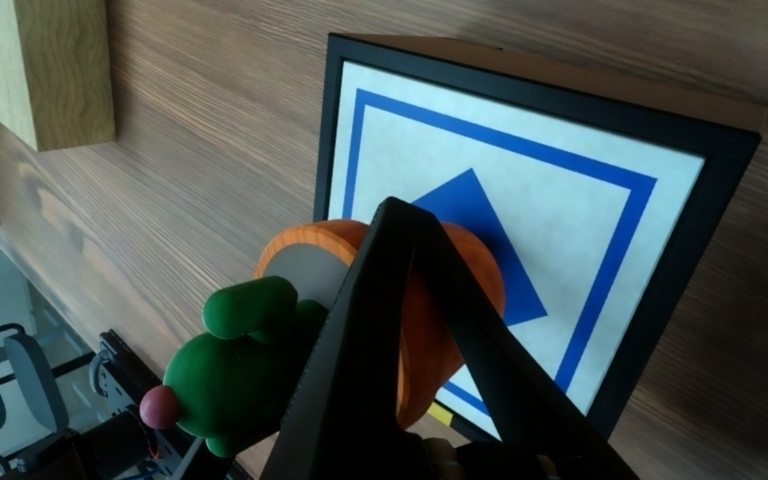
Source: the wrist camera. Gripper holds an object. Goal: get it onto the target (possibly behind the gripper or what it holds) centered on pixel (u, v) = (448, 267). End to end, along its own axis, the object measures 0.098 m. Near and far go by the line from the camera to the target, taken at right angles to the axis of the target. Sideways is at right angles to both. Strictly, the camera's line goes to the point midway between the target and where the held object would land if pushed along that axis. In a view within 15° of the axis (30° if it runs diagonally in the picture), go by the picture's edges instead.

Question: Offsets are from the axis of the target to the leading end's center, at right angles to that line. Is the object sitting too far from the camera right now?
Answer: No
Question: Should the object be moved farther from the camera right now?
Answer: Yes
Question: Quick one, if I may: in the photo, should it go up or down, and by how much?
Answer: Up, 5 mm
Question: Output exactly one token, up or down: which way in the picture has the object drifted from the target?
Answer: down
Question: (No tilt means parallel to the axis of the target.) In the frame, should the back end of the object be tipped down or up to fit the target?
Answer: down
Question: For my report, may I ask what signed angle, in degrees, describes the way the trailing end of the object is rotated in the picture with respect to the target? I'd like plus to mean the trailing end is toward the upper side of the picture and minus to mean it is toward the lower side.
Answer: +7.4°
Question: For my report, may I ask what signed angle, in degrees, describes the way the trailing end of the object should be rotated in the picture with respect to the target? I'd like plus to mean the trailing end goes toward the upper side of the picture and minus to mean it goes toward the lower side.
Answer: -7.4°
